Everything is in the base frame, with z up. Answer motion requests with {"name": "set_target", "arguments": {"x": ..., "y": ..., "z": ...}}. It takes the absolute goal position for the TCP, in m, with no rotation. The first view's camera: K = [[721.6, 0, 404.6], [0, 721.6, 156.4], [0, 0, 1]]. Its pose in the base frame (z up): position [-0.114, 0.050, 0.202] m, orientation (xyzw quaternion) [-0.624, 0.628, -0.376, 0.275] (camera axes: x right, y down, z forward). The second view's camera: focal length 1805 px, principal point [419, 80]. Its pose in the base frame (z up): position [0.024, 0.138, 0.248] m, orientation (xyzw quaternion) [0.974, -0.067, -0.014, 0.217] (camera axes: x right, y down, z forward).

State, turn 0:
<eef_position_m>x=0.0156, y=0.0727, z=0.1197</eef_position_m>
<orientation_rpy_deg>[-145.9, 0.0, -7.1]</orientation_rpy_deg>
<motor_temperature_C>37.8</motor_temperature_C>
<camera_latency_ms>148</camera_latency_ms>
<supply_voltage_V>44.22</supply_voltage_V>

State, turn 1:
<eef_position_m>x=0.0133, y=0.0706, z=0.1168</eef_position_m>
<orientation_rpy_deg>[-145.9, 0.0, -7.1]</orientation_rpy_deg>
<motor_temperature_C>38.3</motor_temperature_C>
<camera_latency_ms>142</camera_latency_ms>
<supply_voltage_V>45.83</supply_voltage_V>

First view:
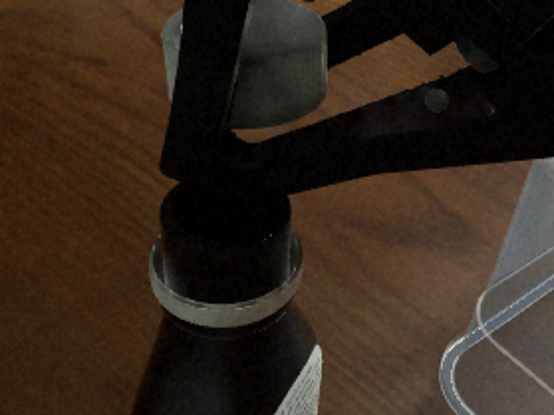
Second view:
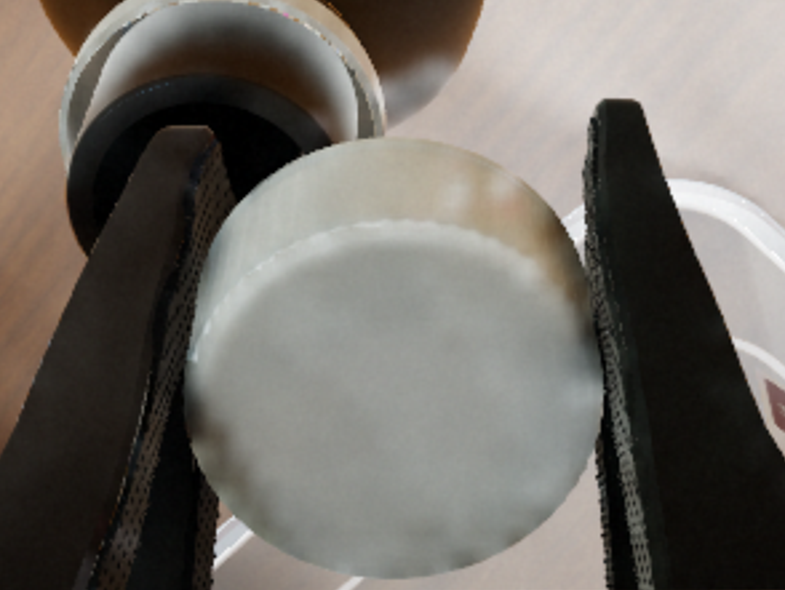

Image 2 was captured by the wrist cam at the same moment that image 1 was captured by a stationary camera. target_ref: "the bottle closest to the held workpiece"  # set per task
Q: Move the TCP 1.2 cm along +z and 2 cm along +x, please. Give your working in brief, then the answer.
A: Now at x=0.0133, y=0.0706, z=0.1168
Move by x=0.0200, y=0.0000, z=0.0120
x: 0.0133 + 0.0200 = 0.0333
y: 0.0706 + 0.0000 = 0.0706
z: 0.1168 + 0.0120 = 0.1288
Final answer: {"name": "set_target", "arguments": {"x": 0.0333, "y": 0.0706, "z": 0.1288}}
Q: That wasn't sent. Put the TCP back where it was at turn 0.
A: {"name": "set_target", "arguments": {"x": 0.0156, "y": 0.0727, "z": 0.1197}}
